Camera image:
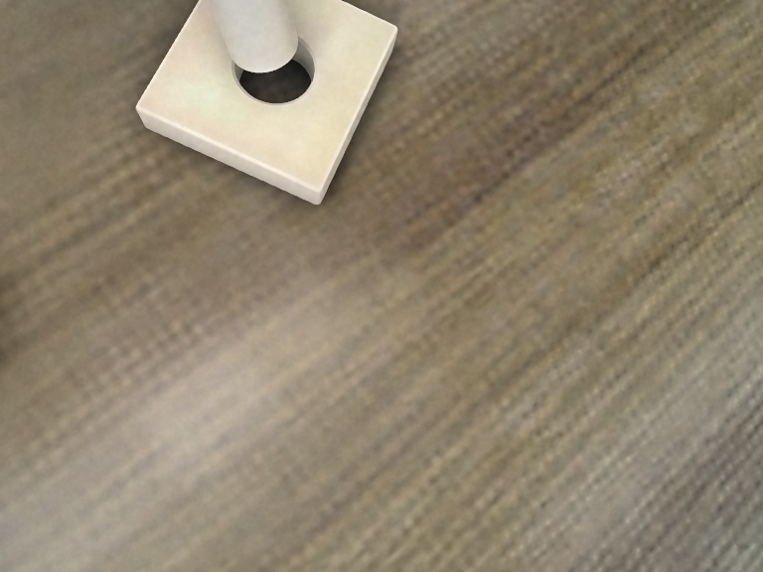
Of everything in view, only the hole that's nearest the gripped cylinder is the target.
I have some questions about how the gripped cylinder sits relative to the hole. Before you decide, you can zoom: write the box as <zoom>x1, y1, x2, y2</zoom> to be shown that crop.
<zoom>180, 0, 340, 160</zoom>
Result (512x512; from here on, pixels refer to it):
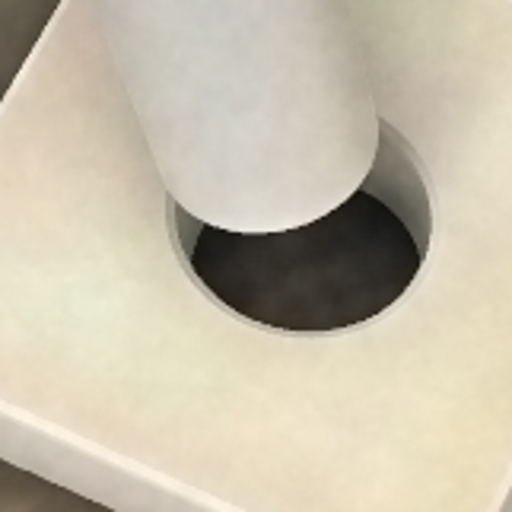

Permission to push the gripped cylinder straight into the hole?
Not yet. Swing the gripped cylinder's rear end 10° right and 10° to the near side, pivoting on its bottom. Shift the gripped cylinder 2.0 mm right and 2.0 mm to the near side. Then slide it straight in.

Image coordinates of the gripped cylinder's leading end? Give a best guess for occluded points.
(269, 145)

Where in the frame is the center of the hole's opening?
(304, 213)

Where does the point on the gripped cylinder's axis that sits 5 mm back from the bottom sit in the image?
(250, 88)

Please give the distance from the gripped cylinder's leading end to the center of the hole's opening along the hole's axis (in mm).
4.9 mm

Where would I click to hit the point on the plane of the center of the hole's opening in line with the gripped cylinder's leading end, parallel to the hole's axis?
(272, 187)

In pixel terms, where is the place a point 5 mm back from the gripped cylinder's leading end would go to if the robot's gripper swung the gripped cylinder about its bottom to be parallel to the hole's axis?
(265, 98)

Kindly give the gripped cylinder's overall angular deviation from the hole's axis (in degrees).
14°
